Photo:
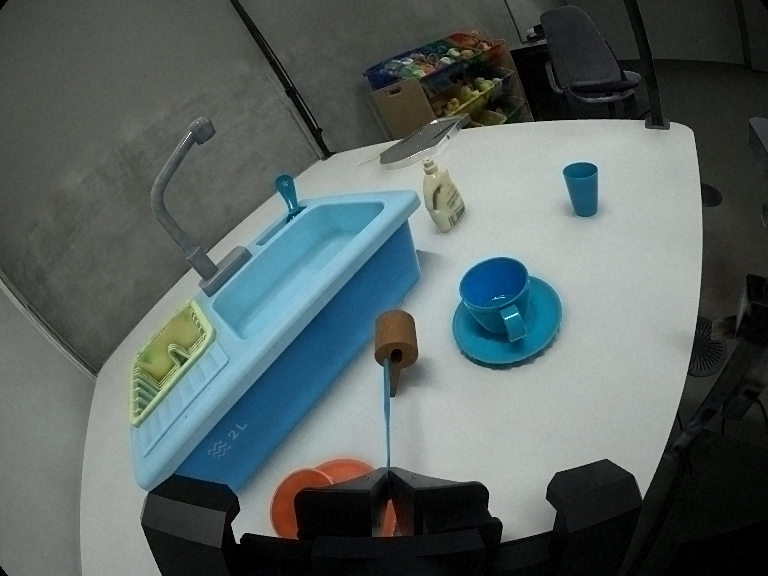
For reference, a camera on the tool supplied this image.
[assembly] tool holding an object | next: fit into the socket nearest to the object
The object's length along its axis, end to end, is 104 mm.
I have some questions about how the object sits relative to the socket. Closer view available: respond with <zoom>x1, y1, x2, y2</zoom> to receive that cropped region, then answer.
<zoom>350, 320, 450, 420</zoom>
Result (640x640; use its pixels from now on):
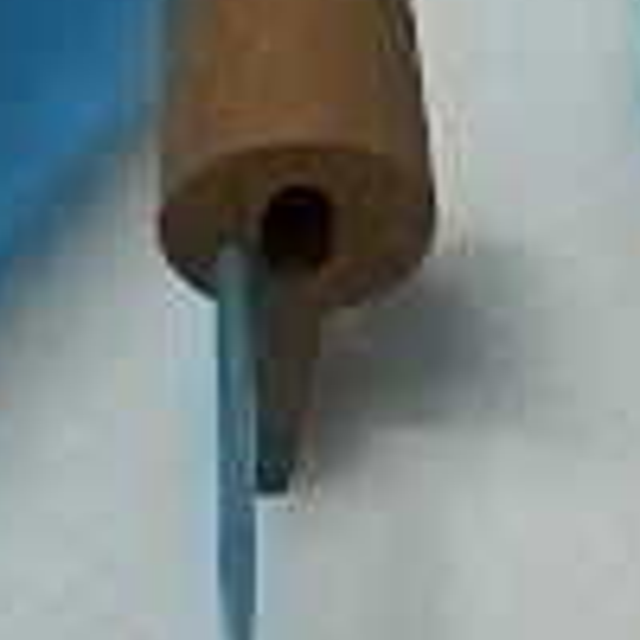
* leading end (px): (230, 254)
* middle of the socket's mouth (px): (298, 233)
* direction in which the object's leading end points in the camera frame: [-0.01, -0.63, 0.78]
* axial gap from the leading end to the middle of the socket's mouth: 1.6 mm
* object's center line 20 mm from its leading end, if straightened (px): (234, 396)
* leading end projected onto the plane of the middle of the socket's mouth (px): (230, 243)
